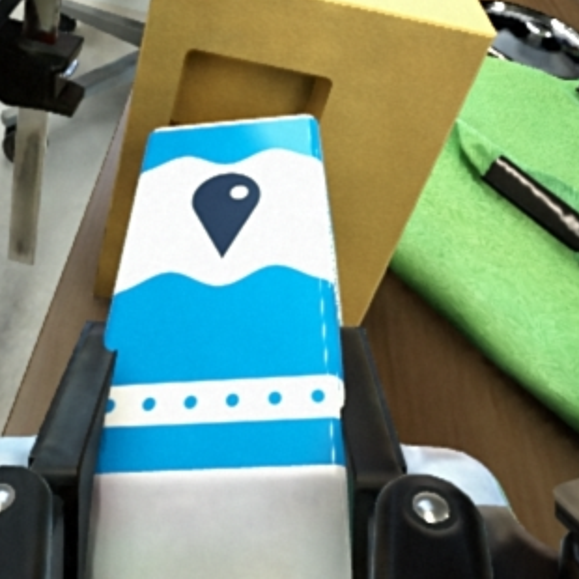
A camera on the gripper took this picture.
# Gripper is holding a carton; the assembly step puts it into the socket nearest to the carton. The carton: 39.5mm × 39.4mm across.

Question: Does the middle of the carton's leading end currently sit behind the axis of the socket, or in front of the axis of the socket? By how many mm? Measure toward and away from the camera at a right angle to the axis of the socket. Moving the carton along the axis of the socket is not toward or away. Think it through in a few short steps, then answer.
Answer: Leading end at (243, 181), socket at (244, 122)
Gap along the axis ≈ 24.5 mm
Pushed straight in, it lands at (246, 117)
Its miss has a component of 4.8 px toward the viewer
Scale that way ≈ 2.91 px/mm
Offset = 4.8 / 2.91 = 1.6 mm
Final answer: in front, 1.6 mm
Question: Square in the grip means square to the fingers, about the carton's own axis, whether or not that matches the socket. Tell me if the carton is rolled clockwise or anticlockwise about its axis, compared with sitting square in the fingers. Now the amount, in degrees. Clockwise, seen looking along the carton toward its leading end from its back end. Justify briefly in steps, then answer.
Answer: Across its leading end, its midline runs from (166, 188) to (322, 173)
Square in the fingers, that would run from (164, 178) to (323, 184)
So it's rolled about 10° anticlockwise
Final answer: anticlockwise, 10°
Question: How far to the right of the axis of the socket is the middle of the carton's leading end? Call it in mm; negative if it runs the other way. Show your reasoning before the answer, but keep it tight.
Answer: Leading end at (243, 181), socket at (244, 122)
Gap along the axis ≈ 24.5 mm
Pushed straight in, it lands at (246, 117)
Its miss has a component of 1.7 px to the right
Scale that way ≈ 3.64 px/mm
Offset = 1.7 / 3.64 = 0.5 mm
Final answer: 0.5
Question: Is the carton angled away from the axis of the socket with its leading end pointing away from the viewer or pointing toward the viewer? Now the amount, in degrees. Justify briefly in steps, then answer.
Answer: Leading end at (243, 181)
50 mm back along its center line: (235, 378)
If it were straight, that would be at (235, 379)
The difference has a component of 0.9 px toward the viewer
At about 3.52 px/mm, that's 0.9 / 3.52 = 0.3 mm
Its back end leans asin(0.3 / 50) = 0° that way
Final answer: 0°
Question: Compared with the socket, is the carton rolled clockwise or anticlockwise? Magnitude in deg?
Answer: anticlockwise, 22°
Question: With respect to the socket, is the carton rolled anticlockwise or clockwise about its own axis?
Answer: anticlockwise
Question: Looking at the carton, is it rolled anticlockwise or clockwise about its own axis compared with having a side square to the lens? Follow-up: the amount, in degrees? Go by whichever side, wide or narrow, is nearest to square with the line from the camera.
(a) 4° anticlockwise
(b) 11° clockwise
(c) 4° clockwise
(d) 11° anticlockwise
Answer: d
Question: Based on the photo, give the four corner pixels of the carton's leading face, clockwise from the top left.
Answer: (149, 126), (314, 109), (330, 232), (181, 245)
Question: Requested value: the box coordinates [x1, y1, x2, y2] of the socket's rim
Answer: [160, 47, 335, 189]
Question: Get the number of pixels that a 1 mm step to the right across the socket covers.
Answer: 3.6
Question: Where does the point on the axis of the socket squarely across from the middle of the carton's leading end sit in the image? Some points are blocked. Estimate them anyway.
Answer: (241, 186)
